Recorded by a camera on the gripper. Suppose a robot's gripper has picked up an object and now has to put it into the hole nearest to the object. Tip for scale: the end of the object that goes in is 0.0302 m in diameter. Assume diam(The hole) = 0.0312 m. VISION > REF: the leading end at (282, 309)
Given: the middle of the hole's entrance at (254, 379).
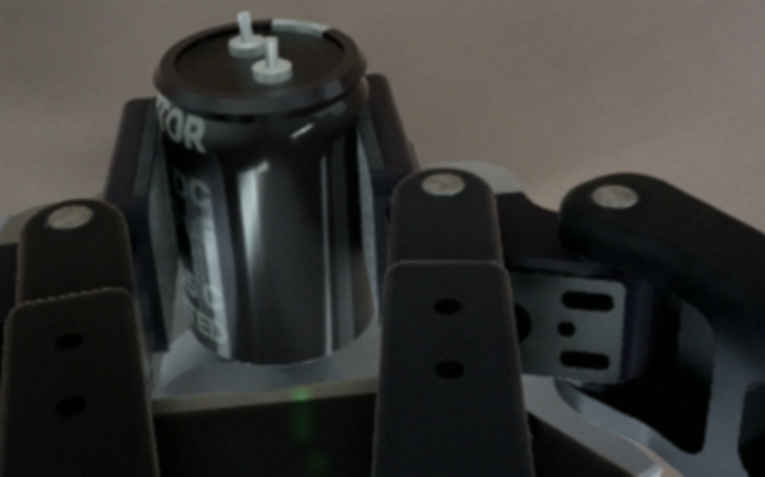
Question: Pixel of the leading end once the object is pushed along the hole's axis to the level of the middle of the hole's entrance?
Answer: (265, 380)

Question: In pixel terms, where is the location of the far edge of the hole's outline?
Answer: (268, 322)

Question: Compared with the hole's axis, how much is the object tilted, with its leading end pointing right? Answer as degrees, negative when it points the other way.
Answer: 15

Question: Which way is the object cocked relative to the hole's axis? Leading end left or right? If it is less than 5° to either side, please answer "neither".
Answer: right

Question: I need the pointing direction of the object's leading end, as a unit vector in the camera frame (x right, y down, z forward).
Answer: [0.04, 0.87, 0.49]

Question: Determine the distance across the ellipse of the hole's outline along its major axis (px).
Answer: 188 px

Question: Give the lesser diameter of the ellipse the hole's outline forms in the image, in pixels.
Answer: 126 px

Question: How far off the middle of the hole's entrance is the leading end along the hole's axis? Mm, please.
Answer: 15 mm

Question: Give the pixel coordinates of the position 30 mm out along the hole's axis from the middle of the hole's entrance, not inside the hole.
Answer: (289, 232)

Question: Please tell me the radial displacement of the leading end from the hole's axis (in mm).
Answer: 2 mm
